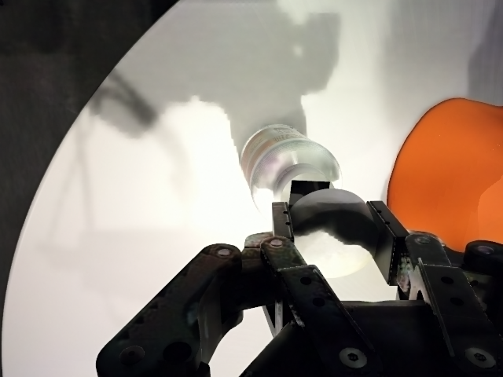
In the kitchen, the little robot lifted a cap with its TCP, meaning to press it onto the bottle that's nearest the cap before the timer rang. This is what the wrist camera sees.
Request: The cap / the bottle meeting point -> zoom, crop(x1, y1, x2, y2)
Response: crop(240, 120, 410, 290)
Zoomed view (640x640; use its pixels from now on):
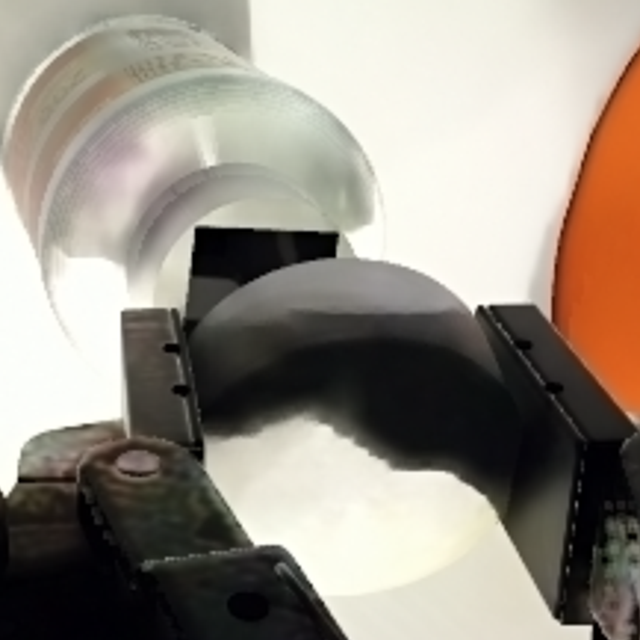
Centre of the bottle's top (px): (258, 301)
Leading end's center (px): (329, 392)
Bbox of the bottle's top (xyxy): [152, 196, 362, 401]
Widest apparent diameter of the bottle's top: 217 px
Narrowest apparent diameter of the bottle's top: 194 px
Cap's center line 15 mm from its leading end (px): (351, 474)
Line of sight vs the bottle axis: 25.5°
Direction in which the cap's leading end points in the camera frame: [0.01, -0.54, 0.84]
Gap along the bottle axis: 29 mm
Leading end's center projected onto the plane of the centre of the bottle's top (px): (264, 310)
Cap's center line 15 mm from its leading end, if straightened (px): (372, 445)

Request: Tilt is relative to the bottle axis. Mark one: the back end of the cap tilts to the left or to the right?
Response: left

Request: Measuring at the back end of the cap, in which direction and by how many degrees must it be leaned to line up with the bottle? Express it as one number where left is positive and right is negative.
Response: -7.4°

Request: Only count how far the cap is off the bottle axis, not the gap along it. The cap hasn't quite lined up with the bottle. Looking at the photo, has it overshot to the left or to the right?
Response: It has overshot to the right.

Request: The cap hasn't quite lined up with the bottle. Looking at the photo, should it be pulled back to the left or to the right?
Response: It should be pulled back to the left.

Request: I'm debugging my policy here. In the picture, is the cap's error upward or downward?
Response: Downward

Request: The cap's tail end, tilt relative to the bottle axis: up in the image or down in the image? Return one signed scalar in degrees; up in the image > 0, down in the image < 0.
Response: -14.8

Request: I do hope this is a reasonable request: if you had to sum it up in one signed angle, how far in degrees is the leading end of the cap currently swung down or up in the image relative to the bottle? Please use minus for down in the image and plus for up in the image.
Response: +14.8°
